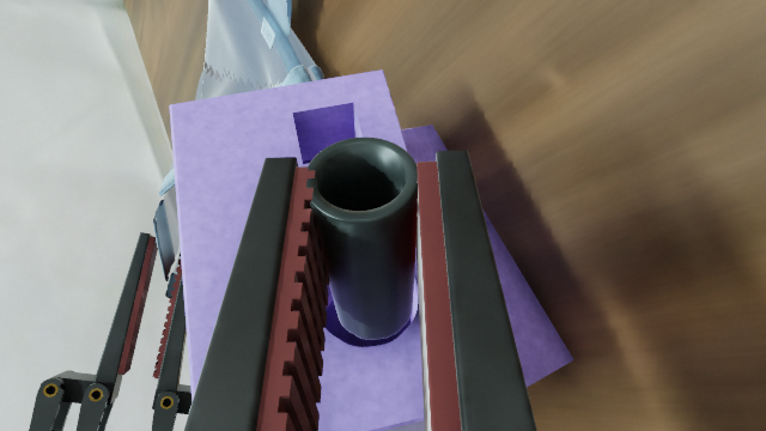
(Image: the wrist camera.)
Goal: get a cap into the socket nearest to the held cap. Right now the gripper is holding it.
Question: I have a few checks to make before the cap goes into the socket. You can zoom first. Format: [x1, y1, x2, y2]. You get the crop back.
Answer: [230, 121, 540, 431]
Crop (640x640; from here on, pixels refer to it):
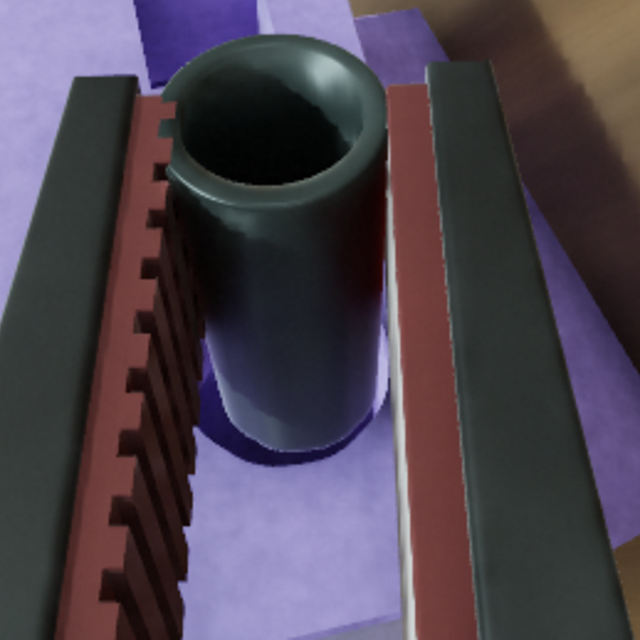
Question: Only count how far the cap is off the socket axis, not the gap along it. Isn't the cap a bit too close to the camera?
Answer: Yes
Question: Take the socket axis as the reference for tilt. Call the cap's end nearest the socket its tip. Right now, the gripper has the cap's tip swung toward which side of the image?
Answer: Right
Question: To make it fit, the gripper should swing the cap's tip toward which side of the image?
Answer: Left
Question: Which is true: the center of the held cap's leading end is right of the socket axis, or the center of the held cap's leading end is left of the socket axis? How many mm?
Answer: 2 mm right
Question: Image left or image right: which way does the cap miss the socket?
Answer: Image right
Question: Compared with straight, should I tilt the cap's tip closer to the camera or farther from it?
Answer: Farther from the camera.
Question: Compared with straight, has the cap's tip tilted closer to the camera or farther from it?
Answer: Closer to the camera.
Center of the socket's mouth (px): (283, 360)
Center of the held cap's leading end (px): (299, 383)
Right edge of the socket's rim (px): (390, 361)
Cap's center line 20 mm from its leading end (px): (286, 260)
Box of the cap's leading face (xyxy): [220, 316, 377, 455]
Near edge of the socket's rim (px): (281, 467)
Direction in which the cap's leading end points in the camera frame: [0.04, 0.63, 0.78]
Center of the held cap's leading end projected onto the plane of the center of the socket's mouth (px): (298, 409)
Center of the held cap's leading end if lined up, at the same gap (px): (282, 331)
